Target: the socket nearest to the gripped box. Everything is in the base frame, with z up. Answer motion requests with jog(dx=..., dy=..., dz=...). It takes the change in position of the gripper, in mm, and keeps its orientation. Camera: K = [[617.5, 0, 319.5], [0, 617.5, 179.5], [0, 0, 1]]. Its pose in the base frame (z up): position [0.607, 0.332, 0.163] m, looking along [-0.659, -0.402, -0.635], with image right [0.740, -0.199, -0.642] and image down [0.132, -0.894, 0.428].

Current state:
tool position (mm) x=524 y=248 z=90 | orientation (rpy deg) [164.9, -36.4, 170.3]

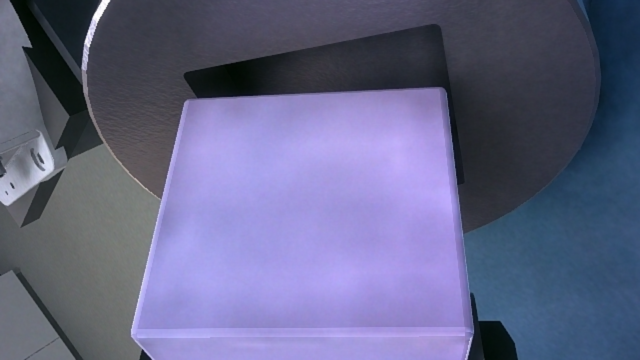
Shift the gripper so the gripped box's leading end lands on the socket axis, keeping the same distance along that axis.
jog(dx=4, dy=3, dz=-1)
